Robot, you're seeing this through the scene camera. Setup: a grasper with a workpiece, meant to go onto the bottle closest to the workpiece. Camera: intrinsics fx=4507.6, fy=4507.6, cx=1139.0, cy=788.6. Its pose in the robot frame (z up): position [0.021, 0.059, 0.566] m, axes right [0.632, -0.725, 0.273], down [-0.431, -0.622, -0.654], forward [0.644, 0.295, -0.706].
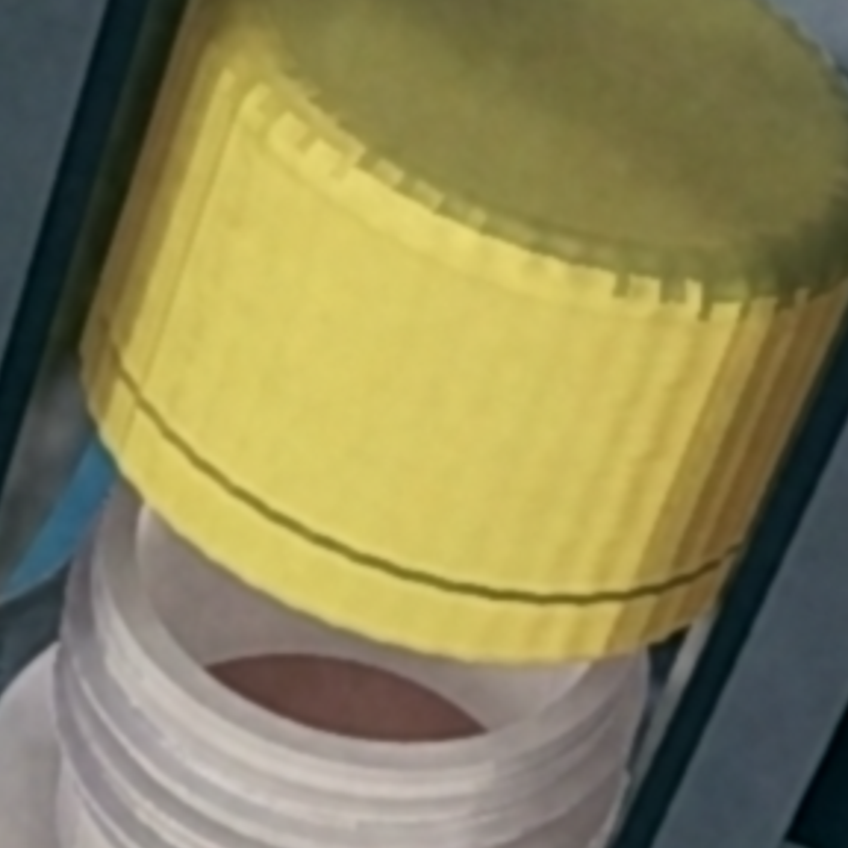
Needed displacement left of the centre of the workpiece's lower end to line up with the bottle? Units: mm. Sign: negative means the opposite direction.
+0.6
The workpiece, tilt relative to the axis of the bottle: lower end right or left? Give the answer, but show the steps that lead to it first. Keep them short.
Lower end at (417, 443)
20 mm back along its center line: (552, 82)
If it were straight, that would be at (493, 105)
The difference has a component of 52.7 px right
At about 24.05 px/mm, that's 52.7 / 24.05 = 2.2 mm
Its rear end leans asin(2.2 / 20) = 6° that way, so its lower end points left
Answer: Left
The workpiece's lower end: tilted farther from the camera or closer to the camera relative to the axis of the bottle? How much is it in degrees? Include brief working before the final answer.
Lower end at (417, 443)
20 mm back along its center line: (552, 82)
If it were straight, that would be at (493, 105)
The difference has a component of 43.1 px farther from the camera
At about 15.03 px/mm, that's 43.1 / 15.03 = 2.9 mm
Its rear end leans asin(2.9 / 20) = 8° that way, so its lower end points closer to the camera
Answer: Closer, 8°
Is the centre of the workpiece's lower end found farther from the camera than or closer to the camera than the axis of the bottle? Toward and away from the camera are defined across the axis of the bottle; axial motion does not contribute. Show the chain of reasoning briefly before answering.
Lower end at (417, 443), bottle at (376, 565)
Gap along the axis ≈ 6.4 mm
Pushed straight on, it lands at (395, 541)
Its miss has a component of 27.4 px farther from the camera
Scale that way ≈ 15.41 px/mm
Offset = 27.4 / 15.41 = 1.8 mm
Answer: Farther
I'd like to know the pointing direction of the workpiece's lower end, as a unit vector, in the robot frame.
[-0.18, 0.00, -0.98]
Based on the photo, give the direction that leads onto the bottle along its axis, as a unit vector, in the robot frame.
[0.00, 0.00, -1.00]
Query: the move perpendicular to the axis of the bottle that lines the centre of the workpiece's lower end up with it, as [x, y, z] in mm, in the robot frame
[-1.7, -0.7, 0.0]
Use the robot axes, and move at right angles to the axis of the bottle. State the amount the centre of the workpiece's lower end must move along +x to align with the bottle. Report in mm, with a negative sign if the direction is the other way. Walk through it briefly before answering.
Move right ≈ -0.6 mm, along [0.63, -0.78, 0.00]
Move farther from the camera ≈ -1.8 mm, along [0.78, 0.63, 0.00]
x: -0.6 × 0.63 + -1.8 × 0.78 = -1.8 mm
Answer: -1.8
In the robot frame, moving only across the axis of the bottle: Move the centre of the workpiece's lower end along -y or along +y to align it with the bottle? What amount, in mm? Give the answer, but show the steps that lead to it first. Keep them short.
Move right ≈ -0.6 mm, along [0.63, -0.78, 0.00]
Move farther from the camera ≈ -1.8 mm, along [0.78, 0.63, 0.00]
y: -0.6 × -0.78 + -1.8 × 0.63 = -0.7 mm
Answer: -y, 0.7 mm
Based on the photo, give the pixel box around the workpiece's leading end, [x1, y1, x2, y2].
[74, 232, 742, 675]
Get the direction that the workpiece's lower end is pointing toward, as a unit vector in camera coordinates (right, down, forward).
[-0.38, 0.72, 0.58]
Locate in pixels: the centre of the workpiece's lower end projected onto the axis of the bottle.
(398, 467)
